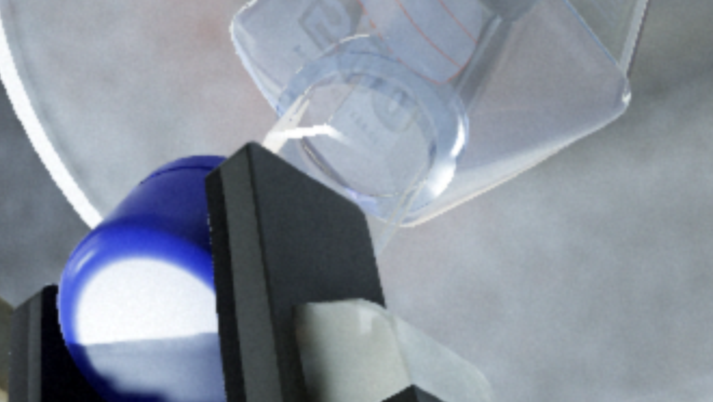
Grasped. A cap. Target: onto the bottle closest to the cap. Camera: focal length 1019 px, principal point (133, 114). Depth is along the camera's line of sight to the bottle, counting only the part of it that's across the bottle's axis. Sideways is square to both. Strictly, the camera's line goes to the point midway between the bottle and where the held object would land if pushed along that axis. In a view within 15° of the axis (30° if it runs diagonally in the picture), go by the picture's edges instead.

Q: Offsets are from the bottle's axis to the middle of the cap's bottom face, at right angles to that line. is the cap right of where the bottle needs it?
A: no
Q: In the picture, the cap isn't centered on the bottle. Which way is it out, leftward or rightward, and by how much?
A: Leftward, 7 mm
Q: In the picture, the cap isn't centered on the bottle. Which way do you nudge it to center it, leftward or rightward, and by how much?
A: Rightward, 7 mm
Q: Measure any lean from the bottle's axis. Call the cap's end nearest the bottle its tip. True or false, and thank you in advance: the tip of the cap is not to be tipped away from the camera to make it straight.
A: True
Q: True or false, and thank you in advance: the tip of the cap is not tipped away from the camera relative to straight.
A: False
